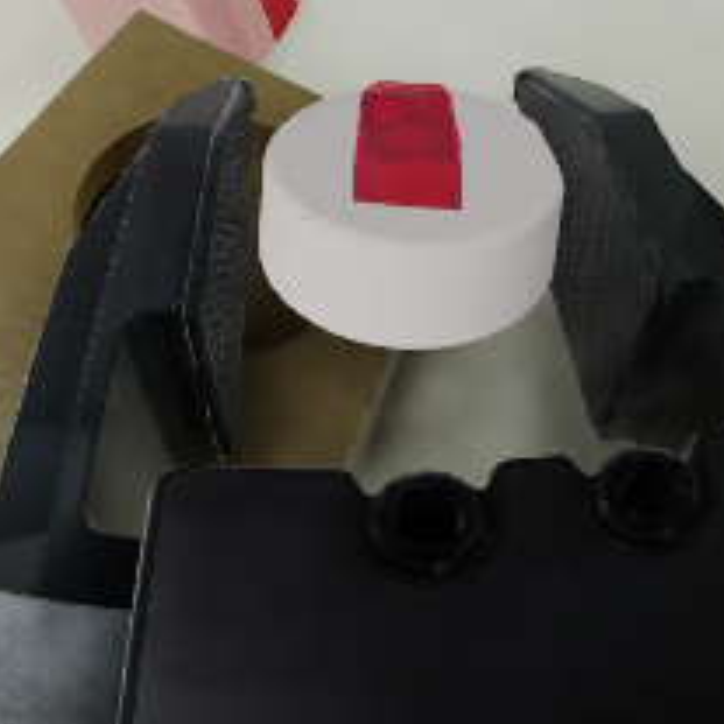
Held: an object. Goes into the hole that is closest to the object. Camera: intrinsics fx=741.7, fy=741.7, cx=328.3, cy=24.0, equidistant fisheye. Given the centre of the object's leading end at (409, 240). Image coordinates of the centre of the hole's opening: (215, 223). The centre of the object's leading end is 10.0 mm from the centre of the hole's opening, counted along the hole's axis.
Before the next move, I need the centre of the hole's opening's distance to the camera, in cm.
10.9 cm
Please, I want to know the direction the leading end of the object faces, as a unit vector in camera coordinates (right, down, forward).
[0.00, 0.92, 0.39]
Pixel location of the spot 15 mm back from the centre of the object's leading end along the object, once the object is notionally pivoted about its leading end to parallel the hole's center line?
(446, 178)
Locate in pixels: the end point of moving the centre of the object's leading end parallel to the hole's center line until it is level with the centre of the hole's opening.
(388, 274)
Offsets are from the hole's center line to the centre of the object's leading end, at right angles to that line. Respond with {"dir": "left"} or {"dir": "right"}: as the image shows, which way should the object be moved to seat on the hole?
{"dir": "left"}
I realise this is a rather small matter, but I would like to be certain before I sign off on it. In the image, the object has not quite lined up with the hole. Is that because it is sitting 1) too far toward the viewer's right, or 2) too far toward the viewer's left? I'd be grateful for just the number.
1
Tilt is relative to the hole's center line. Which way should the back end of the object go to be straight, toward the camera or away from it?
Toward the camera, by 16°.
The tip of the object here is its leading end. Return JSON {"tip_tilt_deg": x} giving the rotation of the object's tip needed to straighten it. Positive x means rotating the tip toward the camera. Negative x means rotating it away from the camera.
{"tip_tilt_deg": -16}
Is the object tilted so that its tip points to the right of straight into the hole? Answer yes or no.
yes
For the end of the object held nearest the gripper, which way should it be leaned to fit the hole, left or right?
right
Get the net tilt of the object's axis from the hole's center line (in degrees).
23°
